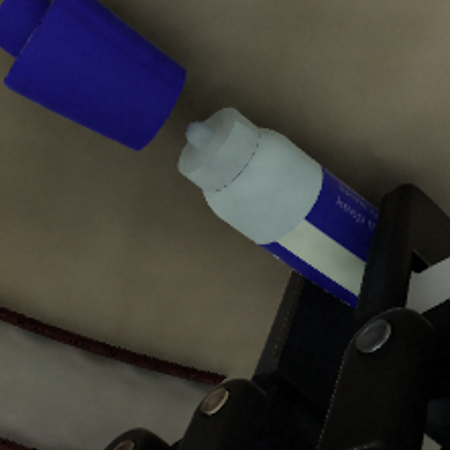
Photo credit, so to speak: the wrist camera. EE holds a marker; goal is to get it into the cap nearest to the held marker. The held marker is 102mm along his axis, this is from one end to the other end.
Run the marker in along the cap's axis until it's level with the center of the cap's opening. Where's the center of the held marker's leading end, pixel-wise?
(159, 108)
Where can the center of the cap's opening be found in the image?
(159, 108)
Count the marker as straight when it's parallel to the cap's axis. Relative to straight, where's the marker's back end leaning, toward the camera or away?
It's leaning away from the camera.
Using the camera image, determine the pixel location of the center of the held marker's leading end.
(189, 126)
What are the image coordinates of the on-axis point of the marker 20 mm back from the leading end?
(278, 196)
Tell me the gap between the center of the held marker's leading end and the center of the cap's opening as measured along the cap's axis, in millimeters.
5.4
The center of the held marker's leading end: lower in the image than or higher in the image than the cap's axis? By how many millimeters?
0.0 mm
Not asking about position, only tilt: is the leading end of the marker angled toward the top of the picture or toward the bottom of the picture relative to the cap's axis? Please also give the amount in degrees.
9.2° up
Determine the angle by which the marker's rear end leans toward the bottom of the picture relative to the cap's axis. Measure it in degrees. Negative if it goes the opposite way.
9.2
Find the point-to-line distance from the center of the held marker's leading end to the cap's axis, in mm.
0.2
